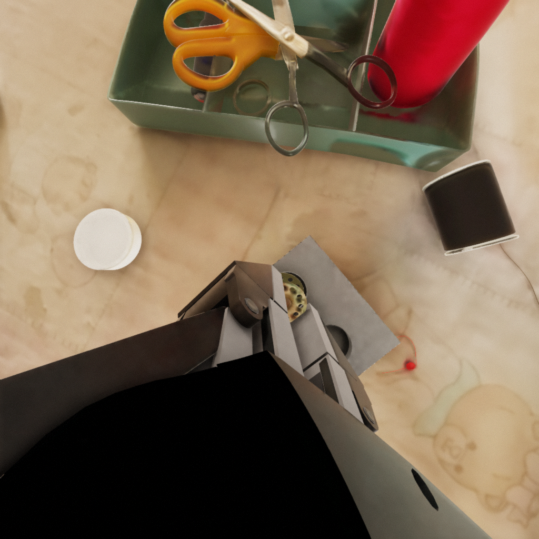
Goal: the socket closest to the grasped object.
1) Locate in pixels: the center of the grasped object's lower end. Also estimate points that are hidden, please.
[283, 292]
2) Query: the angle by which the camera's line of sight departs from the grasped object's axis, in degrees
27°
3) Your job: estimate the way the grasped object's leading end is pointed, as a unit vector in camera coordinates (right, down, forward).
[0.05, -0.36, 0.93]
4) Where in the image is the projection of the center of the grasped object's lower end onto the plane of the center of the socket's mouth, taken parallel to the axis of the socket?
[283, 291]
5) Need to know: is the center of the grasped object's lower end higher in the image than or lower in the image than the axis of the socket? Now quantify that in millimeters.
0 mm
